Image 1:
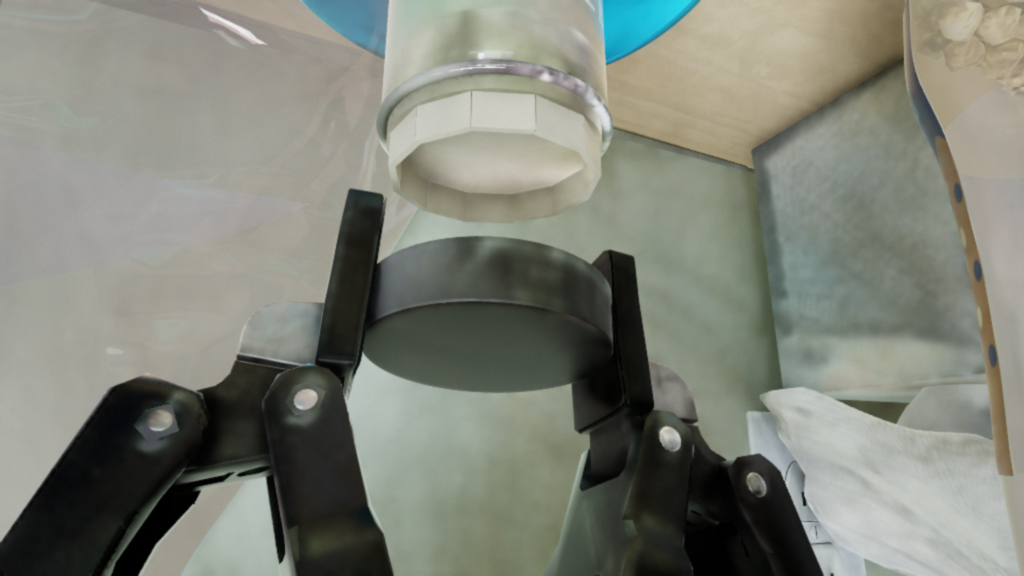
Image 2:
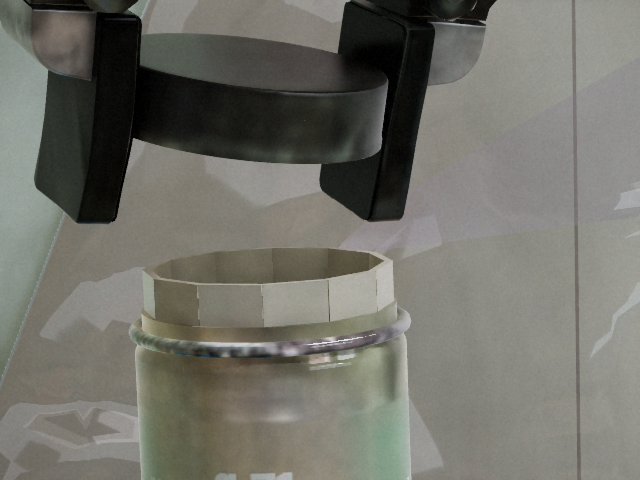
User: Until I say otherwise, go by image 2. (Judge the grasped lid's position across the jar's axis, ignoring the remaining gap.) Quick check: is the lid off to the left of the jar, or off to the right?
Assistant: It's off to the left.
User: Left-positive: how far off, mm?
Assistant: 3.6 mm
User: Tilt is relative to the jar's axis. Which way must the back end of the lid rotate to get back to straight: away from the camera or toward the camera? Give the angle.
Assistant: Away from the camera, 6°
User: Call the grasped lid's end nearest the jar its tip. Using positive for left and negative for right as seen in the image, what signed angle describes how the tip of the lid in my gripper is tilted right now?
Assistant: 9°
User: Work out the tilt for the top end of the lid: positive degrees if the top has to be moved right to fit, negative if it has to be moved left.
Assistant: -9°
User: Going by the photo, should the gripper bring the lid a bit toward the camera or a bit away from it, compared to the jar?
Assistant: A bit toward the camera, 4.8 mm.
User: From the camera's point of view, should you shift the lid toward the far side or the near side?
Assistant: The near side
